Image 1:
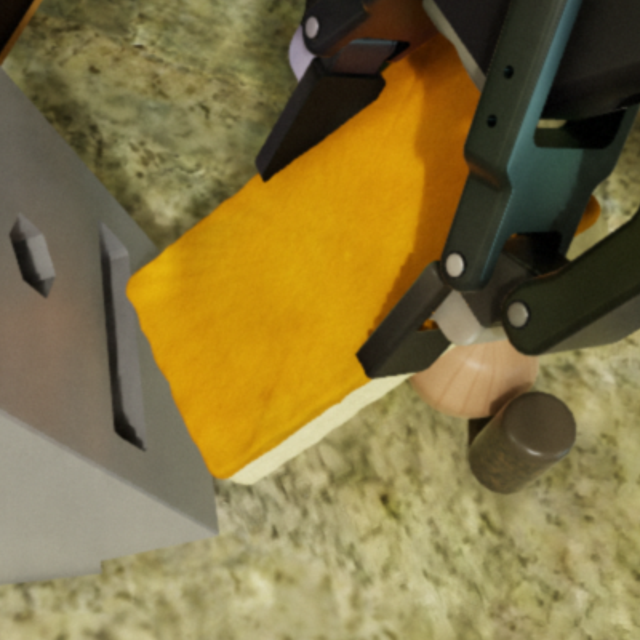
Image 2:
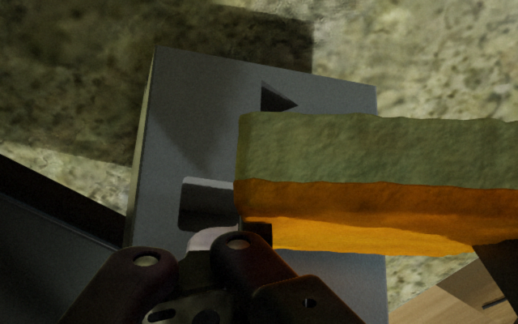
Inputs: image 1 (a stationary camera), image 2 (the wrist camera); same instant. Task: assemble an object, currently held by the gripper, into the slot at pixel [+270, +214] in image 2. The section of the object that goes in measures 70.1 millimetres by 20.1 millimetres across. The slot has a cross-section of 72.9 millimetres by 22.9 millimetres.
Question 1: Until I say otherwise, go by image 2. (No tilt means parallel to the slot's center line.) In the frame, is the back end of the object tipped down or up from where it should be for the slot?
down
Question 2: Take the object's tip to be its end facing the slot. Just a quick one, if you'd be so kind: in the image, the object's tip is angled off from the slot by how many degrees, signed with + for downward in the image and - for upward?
-12°
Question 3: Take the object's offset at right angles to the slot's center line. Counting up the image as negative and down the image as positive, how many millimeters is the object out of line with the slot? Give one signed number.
+9.7 mm
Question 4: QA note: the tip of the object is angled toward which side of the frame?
Right
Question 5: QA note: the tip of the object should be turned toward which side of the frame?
Left
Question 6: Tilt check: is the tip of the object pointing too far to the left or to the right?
right
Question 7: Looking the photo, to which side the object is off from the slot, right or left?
Right
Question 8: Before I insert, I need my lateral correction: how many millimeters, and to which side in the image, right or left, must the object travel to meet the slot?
25.5 mm, left
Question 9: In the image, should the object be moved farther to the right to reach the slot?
No
